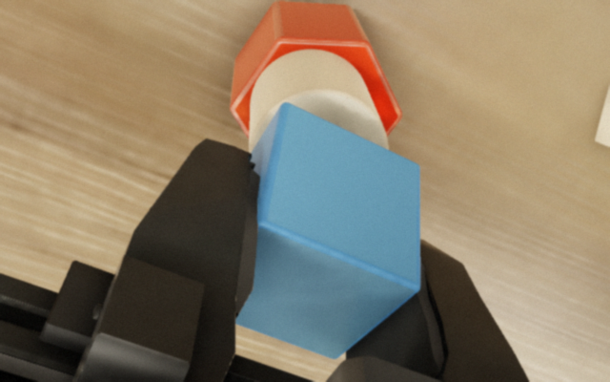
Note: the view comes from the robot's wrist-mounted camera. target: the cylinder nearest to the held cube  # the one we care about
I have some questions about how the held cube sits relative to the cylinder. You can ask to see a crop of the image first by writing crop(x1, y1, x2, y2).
crop(100, 0, 460, 360)
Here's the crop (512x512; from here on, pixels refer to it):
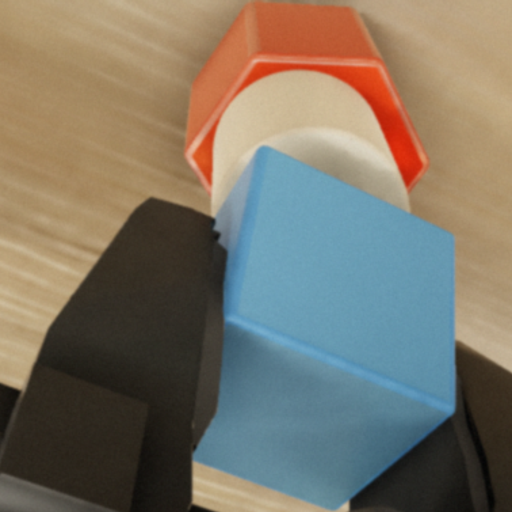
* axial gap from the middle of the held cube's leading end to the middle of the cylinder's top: 10 mm
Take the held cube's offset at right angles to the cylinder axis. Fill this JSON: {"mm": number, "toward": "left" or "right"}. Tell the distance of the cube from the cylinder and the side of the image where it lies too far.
{"mm": 1, "toward": "left"}
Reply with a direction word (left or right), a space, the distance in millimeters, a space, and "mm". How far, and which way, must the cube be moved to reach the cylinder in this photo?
right 1 mm
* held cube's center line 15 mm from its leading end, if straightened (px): (322, 308)
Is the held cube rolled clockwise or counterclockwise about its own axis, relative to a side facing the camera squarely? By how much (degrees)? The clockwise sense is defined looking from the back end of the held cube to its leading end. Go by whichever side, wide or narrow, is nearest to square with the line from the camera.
23 degrees clockwise
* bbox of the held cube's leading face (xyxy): [177, 140, 458, 345]
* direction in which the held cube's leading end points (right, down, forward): [0.11, -0.72, 0.69]
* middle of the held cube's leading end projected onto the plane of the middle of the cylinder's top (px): (305, 223)
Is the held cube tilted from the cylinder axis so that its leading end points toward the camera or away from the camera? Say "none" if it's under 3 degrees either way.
toward
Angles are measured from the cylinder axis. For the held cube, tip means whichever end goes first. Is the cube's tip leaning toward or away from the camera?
It's leaning toward the camera.
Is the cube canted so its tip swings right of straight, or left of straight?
Right
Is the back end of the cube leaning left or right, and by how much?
Left, 13°
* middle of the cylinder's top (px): (311, 223)
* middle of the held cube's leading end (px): (311, 253)
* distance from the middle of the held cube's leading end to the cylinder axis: 1 mm
